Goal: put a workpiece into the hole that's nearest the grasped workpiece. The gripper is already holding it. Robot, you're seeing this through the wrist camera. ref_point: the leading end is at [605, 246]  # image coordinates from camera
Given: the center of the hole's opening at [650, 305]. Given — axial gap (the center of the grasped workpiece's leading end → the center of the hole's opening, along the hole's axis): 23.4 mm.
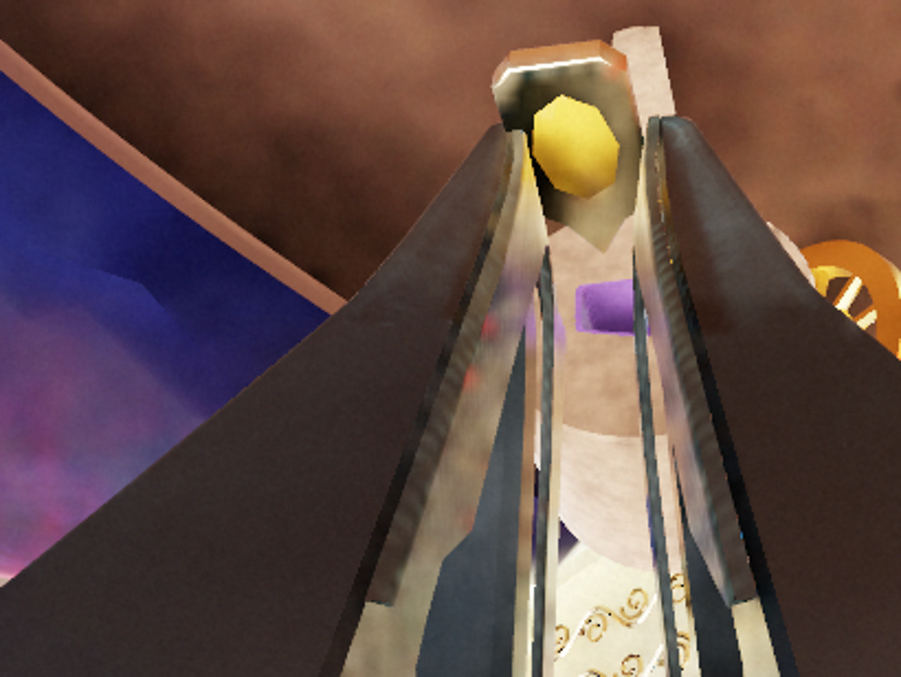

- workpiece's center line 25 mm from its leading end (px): [555, 53]
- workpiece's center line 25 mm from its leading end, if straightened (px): [555, 43]
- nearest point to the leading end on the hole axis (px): [619, 165]
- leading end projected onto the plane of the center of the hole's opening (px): [640, 385]
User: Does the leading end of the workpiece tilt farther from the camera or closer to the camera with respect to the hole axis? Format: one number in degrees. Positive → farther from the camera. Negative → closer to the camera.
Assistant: +3
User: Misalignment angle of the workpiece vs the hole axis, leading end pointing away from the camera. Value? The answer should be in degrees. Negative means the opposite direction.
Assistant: +3
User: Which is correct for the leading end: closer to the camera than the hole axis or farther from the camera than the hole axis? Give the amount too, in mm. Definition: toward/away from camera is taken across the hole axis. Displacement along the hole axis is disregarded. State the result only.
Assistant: closer, 12.3 mm
